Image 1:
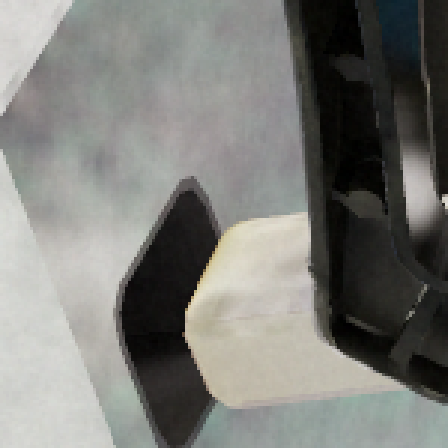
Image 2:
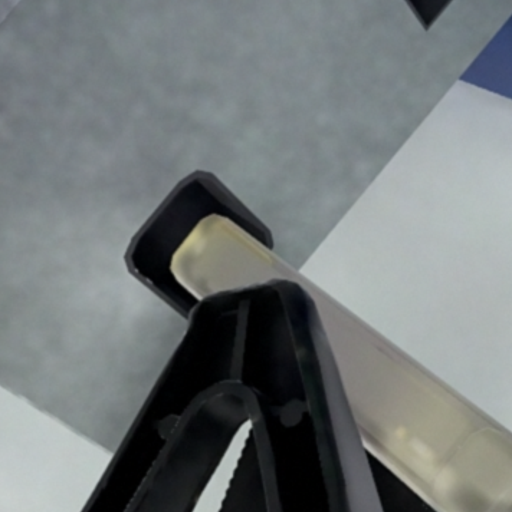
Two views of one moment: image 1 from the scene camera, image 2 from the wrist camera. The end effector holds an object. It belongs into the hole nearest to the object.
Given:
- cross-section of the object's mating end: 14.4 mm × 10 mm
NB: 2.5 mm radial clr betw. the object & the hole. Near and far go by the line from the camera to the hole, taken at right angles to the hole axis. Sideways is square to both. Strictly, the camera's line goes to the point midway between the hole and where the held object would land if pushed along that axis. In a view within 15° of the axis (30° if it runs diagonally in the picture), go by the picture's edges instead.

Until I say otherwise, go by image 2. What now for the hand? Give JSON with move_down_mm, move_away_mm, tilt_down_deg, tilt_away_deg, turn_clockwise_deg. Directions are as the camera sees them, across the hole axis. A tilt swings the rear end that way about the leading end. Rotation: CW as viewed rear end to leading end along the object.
{"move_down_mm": 0.2, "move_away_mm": 0.1, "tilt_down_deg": -1, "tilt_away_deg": 1, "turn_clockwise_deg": 4}
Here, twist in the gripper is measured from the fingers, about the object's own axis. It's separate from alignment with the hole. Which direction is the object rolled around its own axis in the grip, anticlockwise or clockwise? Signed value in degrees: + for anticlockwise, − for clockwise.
-0.8
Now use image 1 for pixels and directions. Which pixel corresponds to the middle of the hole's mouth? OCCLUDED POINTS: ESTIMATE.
[182, 319]
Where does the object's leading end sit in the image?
[216, 317]
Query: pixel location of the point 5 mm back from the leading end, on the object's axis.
[273, 310]
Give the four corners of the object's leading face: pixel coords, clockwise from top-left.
[220, 216], [261, 310], [211, 419], [168, 325]
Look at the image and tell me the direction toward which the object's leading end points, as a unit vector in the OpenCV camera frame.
[-0.86, 0.12, 0.49]
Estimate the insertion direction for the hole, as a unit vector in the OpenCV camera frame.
[-0.87, 0.09, 0.49]
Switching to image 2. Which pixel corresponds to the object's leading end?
[214, 258]
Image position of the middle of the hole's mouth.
[202, 250]
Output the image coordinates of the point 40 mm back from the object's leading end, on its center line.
[425, 430]
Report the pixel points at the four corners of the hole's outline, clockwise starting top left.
[198, 167], [275, 243], [205, 327], [121, 259]
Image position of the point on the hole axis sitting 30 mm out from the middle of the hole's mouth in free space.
[351, 364]
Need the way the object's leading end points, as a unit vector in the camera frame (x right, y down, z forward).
[-0.47, -0.40, 0.79]
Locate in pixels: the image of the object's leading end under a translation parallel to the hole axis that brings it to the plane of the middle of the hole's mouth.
[202, 249]
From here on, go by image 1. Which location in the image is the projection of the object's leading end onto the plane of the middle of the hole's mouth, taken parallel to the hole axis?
[184, 320]
